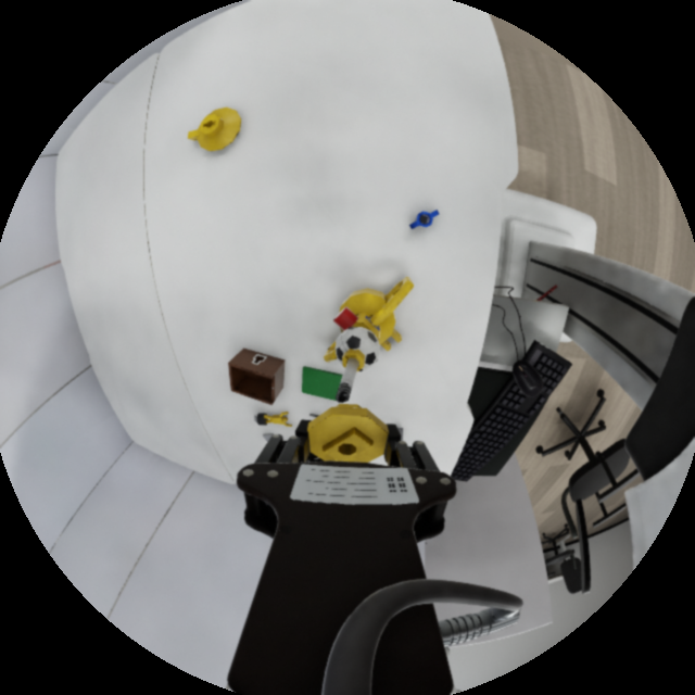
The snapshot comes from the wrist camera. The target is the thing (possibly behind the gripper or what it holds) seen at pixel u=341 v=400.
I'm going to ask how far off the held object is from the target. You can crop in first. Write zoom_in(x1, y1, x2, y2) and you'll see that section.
zoom_in(300, 360, 410, 470)
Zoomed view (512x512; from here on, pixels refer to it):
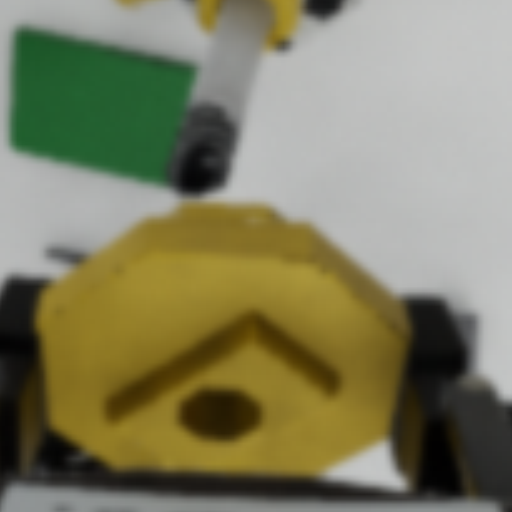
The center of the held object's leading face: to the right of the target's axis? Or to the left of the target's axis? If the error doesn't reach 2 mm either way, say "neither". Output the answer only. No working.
right
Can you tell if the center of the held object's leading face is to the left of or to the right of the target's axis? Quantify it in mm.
right, 8.1 mm
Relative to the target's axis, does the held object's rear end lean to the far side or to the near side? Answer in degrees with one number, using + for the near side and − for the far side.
2
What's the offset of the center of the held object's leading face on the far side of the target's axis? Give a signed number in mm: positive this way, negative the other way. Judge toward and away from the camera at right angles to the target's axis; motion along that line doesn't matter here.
0.5
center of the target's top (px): [193, 185]
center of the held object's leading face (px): [223, 274]
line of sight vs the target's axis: 41 degrees
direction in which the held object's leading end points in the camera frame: [0.02, -0.46, 0.89]
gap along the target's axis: 16.7 mm
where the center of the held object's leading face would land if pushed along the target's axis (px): [242, 201]
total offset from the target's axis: 8.1 mm
